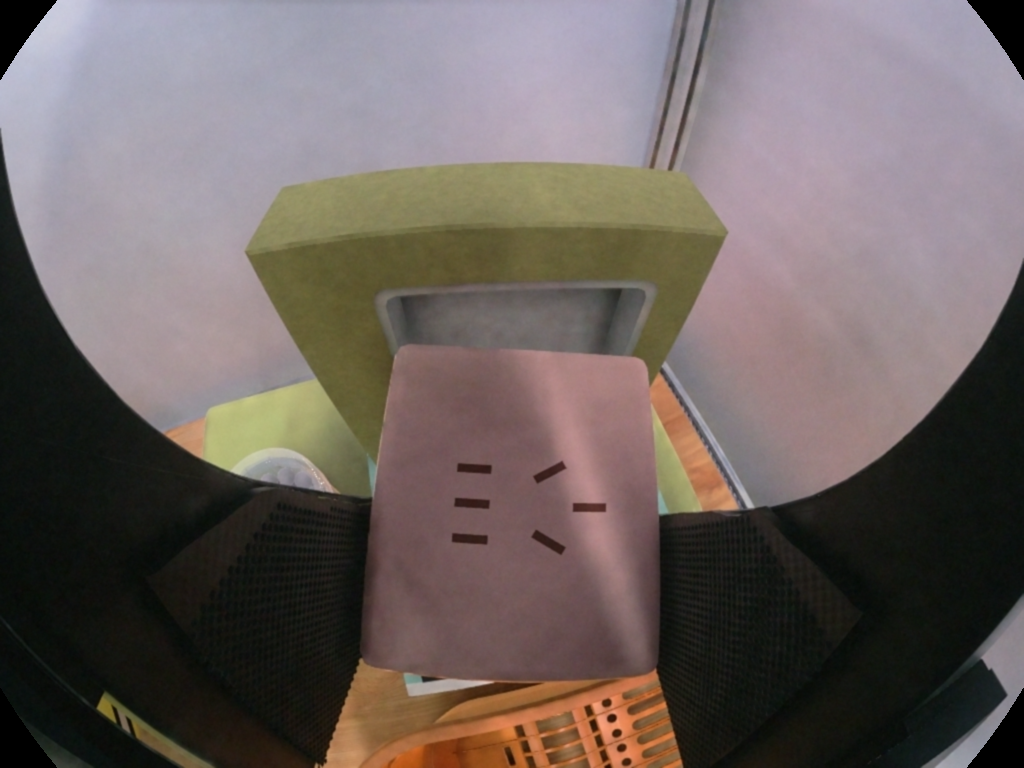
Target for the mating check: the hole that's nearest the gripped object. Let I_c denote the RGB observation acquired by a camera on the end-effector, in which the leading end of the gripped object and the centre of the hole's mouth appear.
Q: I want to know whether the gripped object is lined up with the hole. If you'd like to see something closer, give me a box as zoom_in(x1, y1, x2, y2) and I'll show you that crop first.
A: zoom_in(240, 160, 830, 750)
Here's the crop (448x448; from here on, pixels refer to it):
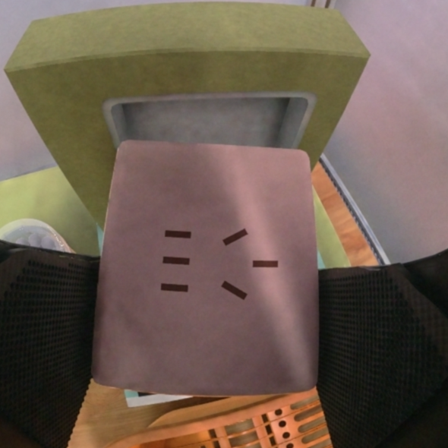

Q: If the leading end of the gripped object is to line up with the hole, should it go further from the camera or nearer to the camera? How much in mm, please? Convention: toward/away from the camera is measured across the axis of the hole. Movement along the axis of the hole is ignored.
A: 3.7 mm nearer

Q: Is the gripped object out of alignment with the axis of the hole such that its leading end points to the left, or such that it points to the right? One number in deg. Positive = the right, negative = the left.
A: 7

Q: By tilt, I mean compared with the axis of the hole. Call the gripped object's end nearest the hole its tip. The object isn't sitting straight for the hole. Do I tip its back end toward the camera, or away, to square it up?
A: Toward

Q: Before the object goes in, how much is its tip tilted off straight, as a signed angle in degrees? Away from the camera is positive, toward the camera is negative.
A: -7°
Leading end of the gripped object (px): (210, 178)
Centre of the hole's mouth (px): (209, 156)
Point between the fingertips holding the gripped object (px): (207, 264)
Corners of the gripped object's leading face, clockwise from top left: (119, 136), (309, 147), (269, 205), (144, 199)
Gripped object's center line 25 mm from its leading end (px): (208, 243)
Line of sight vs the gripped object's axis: 66 deg
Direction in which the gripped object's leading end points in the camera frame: [0.04, -0.90, 0.43]
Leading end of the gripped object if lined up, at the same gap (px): (210, 173)
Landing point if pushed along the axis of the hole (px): (208, 161)
